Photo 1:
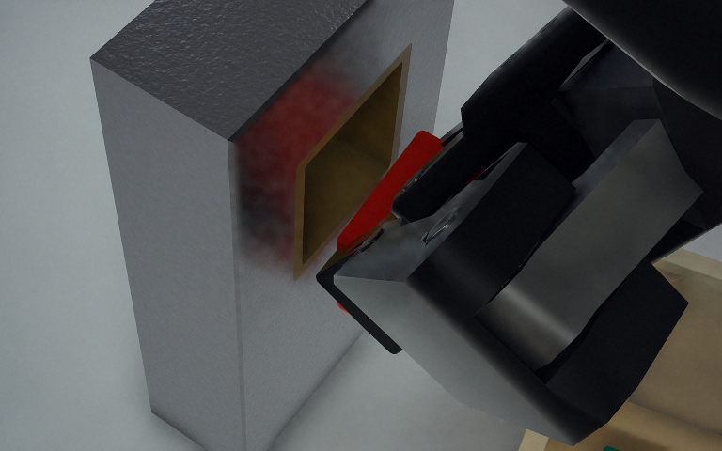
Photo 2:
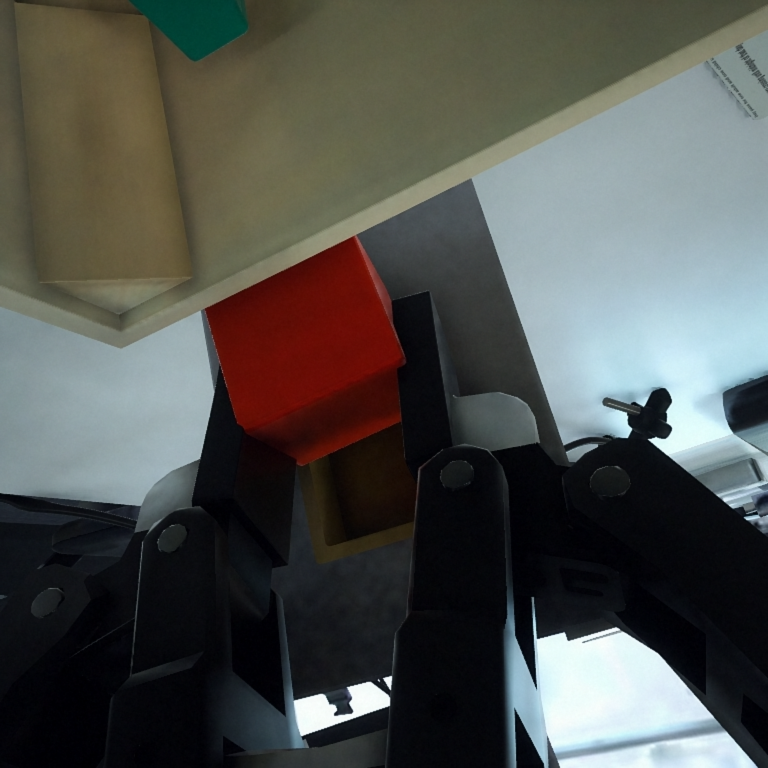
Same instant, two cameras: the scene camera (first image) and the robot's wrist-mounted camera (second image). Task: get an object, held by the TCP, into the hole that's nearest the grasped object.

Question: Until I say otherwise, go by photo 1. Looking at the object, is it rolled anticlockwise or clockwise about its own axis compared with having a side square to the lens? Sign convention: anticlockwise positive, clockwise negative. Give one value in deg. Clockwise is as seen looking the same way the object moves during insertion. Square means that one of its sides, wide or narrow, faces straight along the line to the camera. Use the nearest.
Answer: -25.2

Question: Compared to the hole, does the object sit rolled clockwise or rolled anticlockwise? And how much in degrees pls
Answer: anticlockwise, 6.7°

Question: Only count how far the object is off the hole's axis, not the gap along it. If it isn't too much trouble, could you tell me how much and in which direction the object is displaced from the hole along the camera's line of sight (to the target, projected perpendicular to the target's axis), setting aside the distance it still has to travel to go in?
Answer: 15 mm away from the camera

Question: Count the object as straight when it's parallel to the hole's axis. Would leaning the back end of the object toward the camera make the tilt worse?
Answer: No

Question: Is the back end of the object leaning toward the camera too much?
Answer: No
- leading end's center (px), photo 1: (376, 219)
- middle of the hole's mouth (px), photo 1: (351, 165)
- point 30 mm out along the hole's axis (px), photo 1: (486, 244)
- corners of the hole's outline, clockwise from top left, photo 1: (402, 60), (390, 166), (301, 266), (304, 165)
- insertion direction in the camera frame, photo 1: [-0.82, -0.49, 0.29]
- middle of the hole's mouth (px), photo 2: (380, 449)
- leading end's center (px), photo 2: (343, 373)
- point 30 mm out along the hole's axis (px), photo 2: (338, 411)
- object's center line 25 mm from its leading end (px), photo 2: (299, 324)
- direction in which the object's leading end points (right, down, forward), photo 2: [0.25, 0.32, 0.91]
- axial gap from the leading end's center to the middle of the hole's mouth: 5 mm
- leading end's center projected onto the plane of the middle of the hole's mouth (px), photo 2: (350, 380)
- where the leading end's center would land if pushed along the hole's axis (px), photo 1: (355, 207)
